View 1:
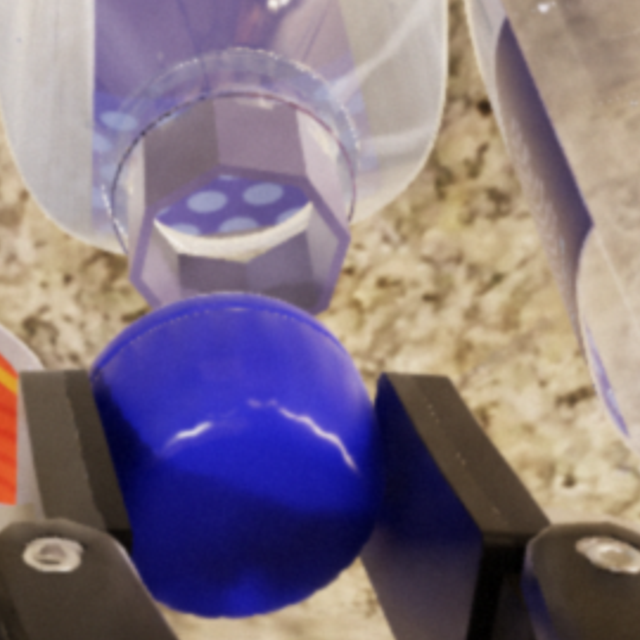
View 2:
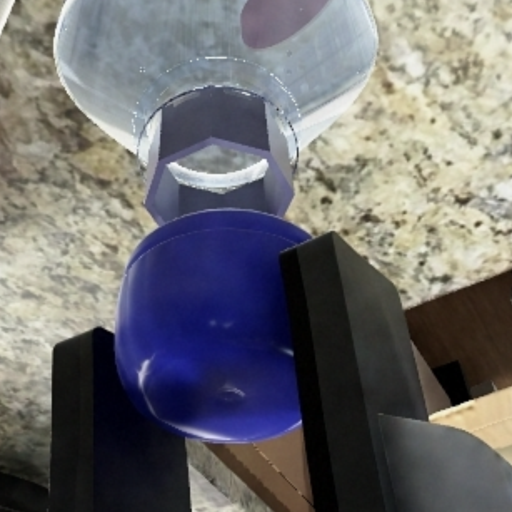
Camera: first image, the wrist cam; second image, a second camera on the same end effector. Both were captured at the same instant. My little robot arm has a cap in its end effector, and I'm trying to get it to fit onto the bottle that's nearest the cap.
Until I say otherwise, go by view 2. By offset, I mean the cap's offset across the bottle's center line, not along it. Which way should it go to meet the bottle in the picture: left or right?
Left
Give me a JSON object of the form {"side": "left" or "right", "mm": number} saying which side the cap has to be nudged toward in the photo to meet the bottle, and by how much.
{"side": "left", "mm": 1}
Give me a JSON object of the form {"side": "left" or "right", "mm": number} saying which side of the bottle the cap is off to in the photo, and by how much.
{"side": "right", "mm": 1}
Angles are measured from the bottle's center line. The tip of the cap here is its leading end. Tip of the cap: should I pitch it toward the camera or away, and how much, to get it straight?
Away, 5.9°
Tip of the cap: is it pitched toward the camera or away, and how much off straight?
Toward, 5.9°
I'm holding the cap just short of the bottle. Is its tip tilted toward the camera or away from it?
Toward the camera.
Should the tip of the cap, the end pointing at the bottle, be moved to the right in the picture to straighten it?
No
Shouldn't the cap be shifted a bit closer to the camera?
No
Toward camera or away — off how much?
5 mm toward the camera.
